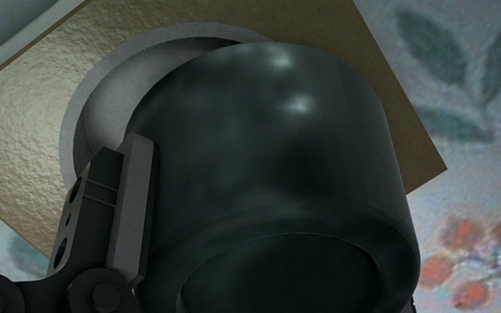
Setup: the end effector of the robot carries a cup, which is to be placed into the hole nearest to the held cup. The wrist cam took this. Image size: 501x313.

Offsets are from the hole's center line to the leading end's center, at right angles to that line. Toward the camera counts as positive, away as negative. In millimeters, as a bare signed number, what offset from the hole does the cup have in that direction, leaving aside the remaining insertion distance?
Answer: 2.8
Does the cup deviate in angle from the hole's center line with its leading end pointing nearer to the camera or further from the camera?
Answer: Nearer
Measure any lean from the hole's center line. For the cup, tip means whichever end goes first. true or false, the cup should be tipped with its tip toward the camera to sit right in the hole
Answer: false
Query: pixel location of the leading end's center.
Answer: (257, 159)
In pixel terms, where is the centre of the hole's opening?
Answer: (202, 158)
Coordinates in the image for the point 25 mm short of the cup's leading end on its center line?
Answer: (267, 221)
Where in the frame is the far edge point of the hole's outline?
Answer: (227, 253)
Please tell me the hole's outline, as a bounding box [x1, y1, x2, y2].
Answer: [72, 37, 322, 258]
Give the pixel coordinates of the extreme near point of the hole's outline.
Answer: (170, 40)
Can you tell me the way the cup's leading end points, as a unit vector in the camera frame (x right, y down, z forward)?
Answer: [-0.10, -0.65, 0.75]
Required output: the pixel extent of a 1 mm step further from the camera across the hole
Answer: 2.8
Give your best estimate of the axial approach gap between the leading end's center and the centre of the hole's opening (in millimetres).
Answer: 13.4
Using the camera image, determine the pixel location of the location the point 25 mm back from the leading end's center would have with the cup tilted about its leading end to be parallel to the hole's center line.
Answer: (272, 205)
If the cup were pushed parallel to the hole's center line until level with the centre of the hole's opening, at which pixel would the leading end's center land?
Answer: (250, 139)
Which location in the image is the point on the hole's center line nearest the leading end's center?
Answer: (205, 180)
